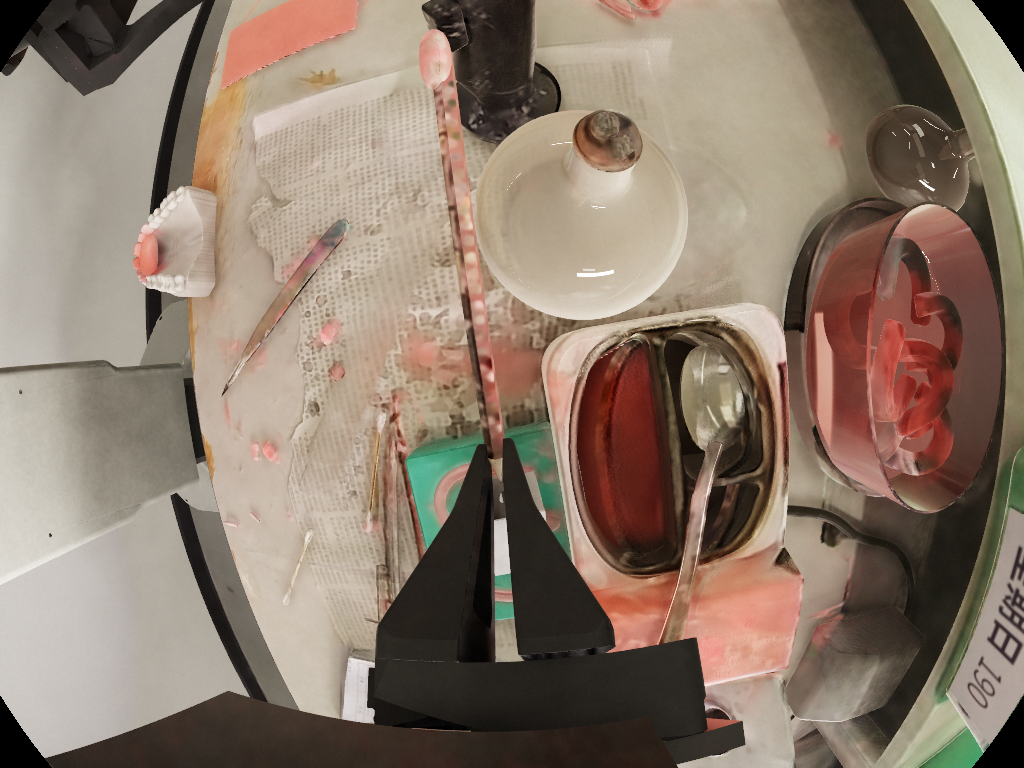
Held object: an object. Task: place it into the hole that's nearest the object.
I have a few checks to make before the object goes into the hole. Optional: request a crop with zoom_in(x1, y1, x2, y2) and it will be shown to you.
zoom_in(460, 410, 570, 520)
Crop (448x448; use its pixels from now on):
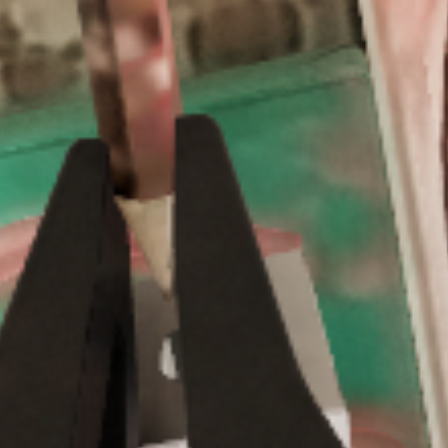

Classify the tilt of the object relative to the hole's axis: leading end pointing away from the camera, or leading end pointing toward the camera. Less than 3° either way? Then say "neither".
Toward

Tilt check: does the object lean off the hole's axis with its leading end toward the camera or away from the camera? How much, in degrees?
Toward, 16°

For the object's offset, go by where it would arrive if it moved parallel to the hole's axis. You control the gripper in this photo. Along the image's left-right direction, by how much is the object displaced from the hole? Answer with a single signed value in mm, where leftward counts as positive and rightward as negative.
+2.3 mm

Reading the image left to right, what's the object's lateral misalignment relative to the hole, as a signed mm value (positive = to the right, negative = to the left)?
-2.3 mm

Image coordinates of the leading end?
(169, 298)

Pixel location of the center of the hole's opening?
(206, 353)

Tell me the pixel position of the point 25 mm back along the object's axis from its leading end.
(127, 40)

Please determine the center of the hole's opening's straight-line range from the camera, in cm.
15.6 cm

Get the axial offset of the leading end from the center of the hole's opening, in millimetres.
8.3 mm

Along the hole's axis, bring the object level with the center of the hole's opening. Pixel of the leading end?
(182, 358)

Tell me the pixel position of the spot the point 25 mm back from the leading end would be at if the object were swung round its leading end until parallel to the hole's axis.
(124, 86)

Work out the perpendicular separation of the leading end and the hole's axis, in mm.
2.3 mm
